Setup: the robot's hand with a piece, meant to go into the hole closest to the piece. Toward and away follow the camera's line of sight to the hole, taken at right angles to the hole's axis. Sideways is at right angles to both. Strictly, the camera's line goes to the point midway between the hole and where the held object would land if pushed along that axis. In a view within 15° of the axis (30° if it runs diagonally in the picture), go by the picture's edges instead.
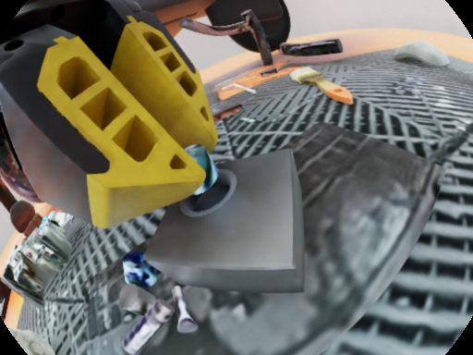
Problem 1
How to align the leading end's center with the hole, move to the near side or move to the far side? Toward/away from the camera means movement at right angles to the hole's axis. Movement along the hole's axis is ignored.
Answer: Near side
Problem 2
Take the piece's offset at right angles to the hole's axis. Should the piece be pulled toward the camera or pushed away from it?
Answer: pulled
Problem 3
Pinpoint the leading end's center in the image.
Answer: (200, 181)
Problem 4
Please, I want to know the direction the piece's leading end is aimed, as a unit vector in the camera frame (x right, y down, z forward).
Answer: [0.37, 0.70, 0.61]
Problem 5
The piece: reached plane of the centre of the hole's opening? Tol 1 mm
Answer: No
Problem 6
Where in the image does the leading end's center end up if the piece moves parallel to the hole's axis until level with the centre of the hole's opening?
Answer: (205, 188)
